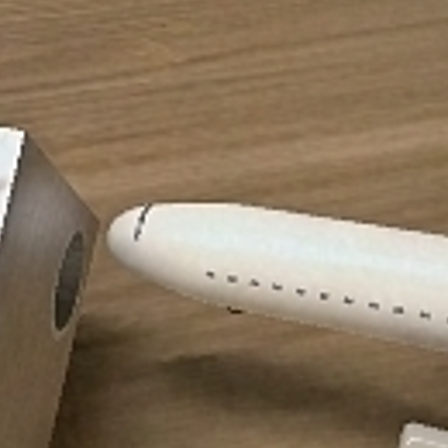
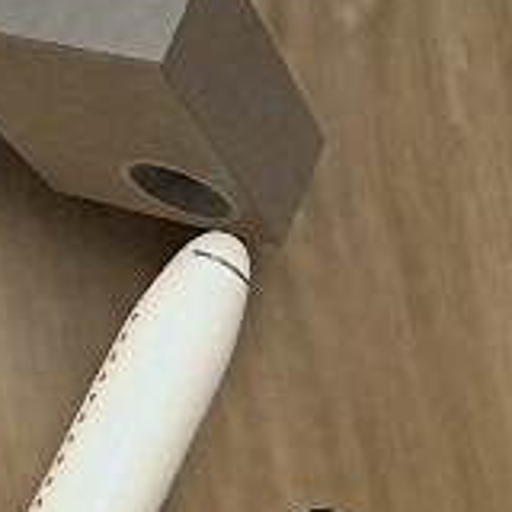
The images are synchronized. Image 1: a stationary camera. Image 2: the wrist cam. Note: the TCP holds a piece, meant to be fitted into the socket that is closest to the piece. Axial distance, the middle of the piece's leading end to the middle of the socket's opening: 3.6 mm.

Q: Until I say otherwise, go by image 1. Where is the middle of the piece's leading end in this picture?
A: (107, 233)
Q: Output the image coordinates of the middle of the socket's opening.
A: (69, 281)
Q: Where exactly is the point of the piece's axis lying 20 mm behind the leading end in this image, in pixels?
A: (232, 256)
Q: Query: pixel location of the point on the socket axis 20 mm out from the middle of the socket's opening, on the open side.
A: (197, 306)
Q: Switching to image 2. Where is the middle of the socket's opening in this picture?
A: (179, 191)
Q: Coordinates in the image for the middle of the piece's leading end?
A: (230, 235)
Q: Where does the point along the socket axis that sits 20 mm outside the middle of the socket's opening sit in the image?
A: (126, 316)
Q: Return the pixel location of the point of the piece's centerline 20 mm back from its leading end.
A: (171, 356)
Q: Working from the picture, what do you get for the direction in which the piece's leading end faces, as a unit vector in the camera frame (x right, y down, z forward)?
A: [0.43, -0.85, 0.29]
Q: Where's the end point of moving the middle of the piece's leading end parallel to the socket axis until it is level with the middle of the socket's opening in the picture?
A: (240, 212)
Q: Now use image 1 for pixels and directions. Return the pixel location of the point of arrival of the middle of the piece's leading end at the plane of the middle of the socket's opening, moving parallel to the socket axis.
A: (85, 229)
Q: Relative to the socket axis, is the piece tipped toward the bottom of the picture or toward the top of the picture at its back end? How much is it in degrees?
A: 0°
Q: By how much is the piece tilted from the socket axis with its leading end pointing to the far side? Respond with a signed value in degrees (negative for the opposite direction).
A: 6
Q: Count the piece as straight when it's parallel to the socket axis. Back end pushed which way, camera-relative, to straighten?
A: Away from the camera.
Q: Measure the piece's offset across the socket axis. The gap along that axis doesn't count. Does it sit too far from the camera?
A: Yes.
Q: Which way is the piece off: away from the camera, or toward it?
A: away
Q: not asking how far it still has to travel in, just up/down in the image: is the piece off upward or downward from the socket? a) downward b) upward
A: b
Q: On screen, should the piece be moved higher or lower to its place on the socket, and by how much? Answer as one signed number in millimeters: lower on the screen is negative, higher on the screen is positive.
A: -8.5 mm
